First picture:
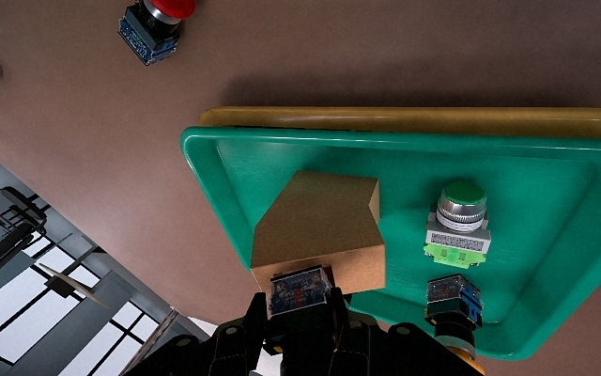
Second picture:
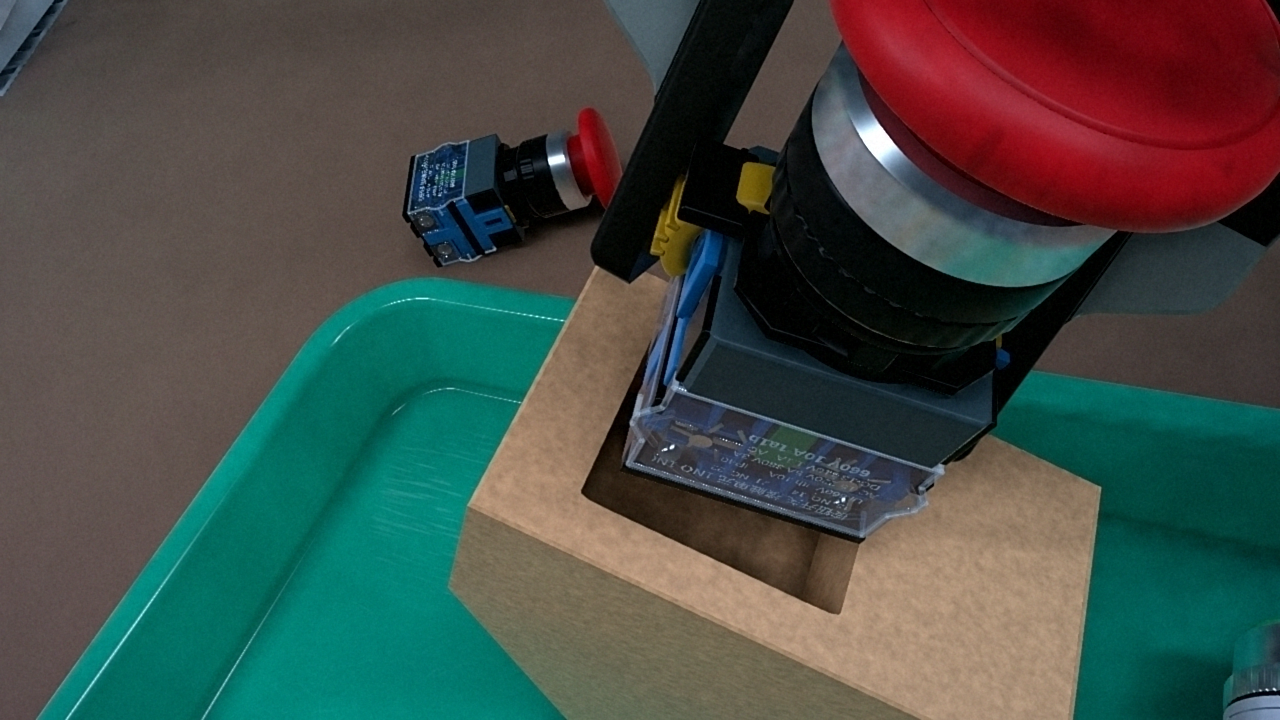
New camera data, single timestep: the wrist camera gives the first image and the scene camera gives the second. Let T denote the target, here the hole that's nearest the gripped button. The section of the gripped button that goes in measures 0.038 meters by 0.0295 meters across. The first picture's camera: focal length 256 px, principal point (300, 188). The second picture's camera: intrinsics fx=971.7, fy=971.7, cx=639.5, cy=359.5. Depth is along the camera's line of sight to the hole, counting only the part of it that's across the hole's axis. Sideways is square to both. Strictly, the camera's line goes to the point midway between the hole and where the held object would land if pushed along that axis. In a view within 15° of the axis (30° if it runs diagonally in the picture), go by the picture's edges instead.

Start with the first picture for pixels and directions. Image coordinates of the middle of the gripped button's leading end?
(302, 283)

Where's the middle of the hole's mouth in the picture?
(305, 282)

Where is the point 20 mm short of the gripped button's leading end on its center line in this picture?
(305, 313)

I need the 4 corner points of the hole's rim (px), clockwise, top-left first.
(272, 273), (330, 263), (336, 289), (283, 298)

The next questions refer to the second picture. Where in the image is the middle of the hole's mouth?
(742, 464)

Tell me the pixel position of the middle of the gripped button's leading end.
(755, 418)

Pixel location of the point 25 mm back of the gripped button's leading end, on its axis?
(824, 329)

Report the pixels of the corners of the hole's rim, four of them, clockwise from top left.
(656, 327), (888, 436), (839, 618), (578, 495)

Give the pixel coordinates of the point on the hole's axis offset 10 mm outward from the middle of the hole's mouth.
(766, 435)

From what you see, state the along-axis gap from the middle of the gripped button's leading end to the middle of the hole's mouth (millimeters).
4.2 mm

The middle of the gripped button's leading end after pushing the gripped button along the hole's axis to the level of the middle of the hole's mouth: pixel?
(746, 430)

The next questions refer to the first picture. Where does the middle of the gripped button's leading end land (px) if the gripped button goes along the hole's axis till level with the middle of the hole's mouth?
(302, 278)

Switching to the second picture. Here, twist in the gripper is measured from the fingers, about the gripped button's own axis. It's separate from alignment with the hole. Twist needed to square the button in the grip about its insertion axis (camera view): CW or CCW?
CW

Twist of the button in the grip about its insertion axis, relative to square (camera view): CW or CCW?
CCW

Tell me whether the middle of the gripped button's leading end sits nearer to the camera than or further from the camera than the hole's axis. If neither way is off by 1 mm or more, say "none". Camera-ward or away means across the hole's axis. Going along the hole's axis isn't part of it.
Further

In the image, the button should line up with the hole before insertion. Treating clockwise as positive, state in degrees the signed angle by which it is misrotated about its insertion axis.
-9.2°

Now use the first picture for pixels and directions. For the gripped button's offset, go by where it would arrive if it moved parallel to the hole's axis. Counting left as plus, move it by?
-2.0 mm

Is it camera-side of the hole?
Yes.

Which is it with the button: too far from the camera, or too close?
Too close to the camera, 5.1 mm.
